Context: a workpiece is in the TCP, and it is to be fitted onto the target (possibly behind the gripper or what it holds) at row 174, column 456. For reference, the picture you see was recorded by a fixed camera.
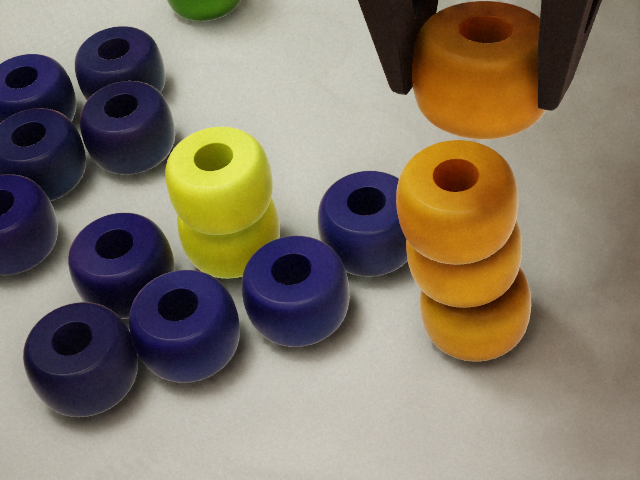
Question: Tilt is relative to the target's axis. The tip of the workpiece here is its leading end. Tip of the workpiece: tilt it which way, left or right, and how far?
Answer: 3° to the right

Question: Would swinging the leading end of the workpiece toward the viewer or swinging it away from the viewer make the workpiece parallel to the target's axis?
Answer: Away

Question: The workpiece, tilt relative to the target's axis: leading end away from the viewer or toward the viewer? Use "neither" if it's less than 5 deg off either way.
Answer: Toward

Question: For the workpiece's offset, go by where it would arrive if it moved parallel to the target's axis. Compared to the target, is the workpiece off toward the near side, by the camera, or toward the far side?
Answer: Toward the near side, 10.4 mm.

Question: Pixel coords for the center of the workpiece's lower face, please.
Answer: [481, 108]

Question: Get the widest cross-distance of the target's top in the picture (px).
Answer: 109

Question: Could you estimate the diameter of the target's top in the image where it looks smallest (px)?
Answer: 77

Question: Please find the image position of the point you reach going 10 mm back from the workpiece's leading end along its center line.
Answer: [483, 66]

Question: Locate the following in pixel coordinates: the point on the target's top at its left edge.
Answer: [401, 176]

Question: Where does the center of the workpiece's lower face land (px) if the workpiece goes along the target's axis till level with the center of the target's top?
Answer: [482, 206]

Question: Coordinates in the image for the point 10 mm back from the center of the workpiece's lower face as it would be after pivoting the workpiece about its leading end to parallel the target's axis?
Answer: [480, 70]
